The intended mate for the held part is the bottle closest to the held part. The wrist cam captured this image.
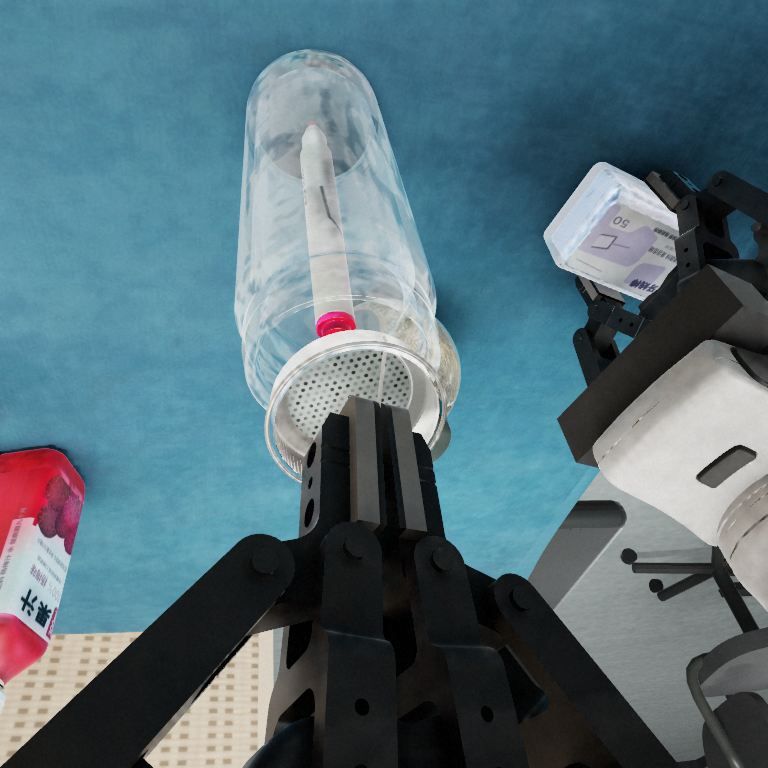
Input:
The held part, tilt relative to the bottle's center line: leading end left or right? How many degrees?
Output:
left, 7°

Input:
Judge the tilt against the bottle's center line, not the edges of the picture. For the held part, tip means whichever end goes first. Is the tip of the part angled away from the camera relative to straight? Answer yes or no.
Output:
yes

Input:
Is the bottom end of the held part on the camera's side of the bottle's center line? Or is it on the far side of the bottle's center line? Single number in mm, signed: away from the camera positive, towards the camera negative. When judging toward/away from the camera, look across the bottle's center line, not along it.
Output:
0.6

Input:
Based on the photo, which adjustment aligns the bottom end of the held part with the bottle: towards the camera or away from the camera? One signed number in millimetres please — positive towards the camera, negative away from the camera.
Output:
0.6
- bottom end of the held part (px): (349, 396)
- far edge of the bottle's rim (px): (351, 428)
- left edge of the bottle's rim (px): (255, 382)
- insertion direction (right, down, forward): [-0.13, -0.71, 0.69]
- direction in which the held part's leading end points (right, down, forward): [-0.23, -0.54, 0.81]
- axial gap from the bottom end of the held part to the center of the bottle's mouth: 9.9 mm
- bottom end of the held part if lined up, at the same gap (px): (347, 394)
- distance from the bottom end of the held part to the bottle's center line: 0.8 mm
